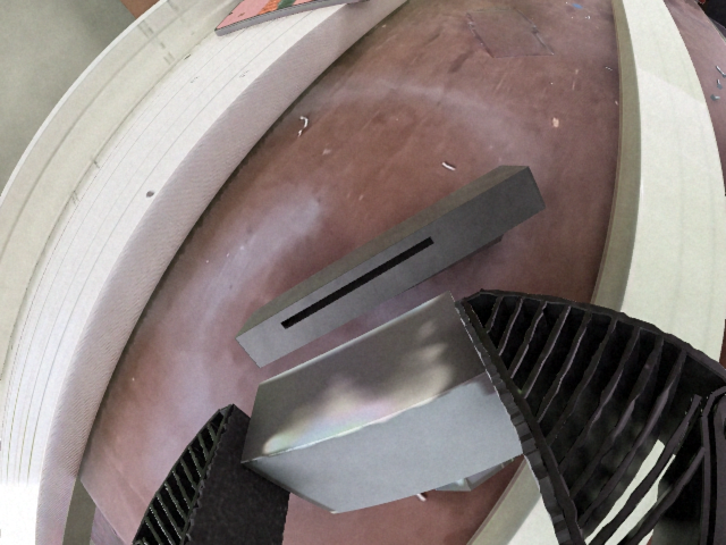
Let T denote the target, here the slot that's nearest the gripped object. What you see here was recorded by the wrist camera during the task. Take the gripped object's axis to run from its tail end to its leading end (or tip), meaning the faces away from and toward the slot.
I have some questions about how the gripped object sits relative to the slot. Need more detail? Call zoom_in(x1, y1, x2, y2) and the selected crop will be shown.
zoom_in(180, 190, 500, 510)
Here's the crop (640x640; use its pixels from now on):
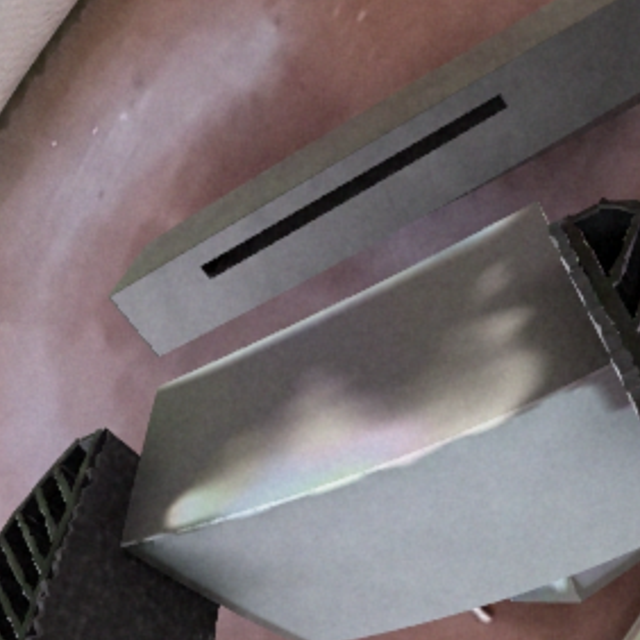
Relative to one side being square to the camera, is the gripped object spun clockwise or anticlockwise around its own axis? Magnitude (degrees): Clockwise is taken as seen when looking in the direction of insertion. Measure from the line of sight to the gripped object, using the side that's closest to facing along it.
Anticlockwise, 36 deg
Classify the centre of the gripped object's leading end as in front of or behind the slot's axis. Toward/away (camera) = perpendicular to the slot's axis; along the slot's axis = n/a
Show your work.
Leading end at (329, 313), slot at (345, 193)
Gap along the axis ≈ 27.6 mm
Pushed straight in, it lands at (341, 222)
Its miss has a component of 29.8 px away from the viewer
Scale that way ≈ 5.74 px/mm
Offset = 29.8 / 5.74 = 5.2 mm
Answer: Behind
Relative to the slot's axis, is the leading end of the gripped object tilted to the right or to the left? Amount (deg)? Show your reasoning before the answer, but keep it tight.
Leading end at (329, 313)
20 mm back along its center line: (324, 442)
If it were straight, that would be at (314, 421)
The difference has a component of 12.2 px to the right
At about 10.27 px/mm, that's 12.2 / 10.27 = 1.2 mm
Its tail end leans asin(1.2 / 20) = 3° that way, so its leading end points to the left
Answer: Left, 3 deg
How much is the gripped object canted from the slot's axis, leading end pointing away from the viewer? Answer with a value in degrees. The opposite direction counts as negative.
-8
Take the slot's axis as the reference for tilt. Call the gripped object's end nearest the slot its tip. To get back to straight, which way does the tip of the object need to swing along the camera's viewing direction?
Away from the camera
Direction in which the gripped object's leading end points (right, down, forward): [-0.02, -0.46, 0.89]
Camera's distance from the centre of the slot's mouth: 10.1 cm
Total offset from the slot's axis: 5.2 mm
